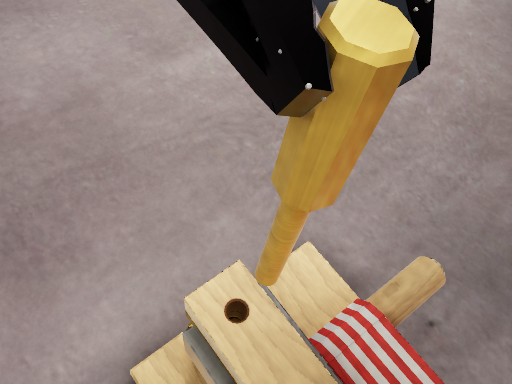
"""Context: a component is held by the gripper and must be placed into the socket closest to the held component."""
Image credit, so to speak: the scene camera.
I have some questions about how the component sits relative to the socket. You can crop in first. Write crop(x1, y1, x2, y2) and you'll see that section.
crop(190, 220, 320, 350)
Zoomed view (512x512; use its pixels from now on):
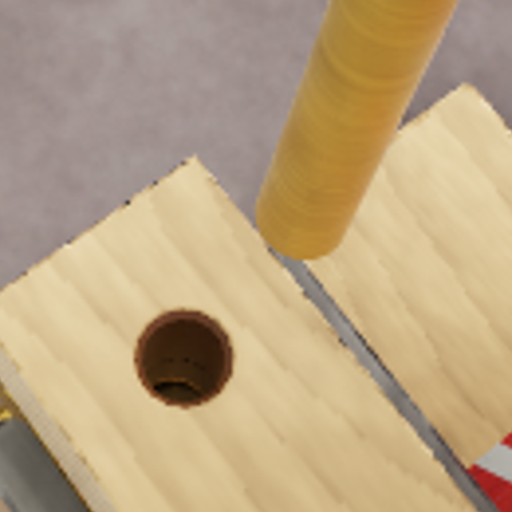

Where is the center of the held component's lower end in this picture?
(298, 223)

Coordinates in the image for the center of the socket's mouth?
(184, 357)

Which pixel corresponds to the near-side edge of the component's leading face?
(288, 266)

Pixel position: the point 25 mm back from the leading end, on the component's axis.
(376, 39)

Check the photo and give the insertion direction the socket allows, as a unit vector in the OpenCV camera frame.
[-0.09, 0.50, 0.86]

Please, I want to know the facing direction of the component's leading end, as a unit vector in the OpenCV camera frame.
[-0.14, 0.54, 0.83]

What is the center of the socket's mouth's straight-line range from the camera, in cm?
14.9 cm

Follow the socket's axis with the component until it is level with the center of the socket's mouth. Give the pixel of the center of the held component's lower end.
(255, 360)

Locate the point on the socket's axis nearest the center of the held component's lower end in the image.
(211, 219)

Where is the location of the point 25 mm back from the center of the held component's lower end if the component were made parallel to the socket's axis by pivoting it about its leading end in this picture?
(350, 59)

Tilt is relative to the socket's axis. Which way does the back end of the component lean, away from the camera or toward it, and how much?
Away from the camera, 3 degrees.

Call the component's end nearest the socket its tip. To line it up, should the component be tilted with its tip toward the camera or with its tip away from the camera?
Tilt it 3° with its tip away from the camera.

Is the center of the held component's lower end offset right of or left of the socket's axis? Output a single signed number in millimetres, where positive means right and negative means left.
5.4

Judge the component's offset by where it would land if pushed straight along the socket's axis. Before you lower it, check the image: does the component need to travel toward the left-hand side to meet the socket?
Yes
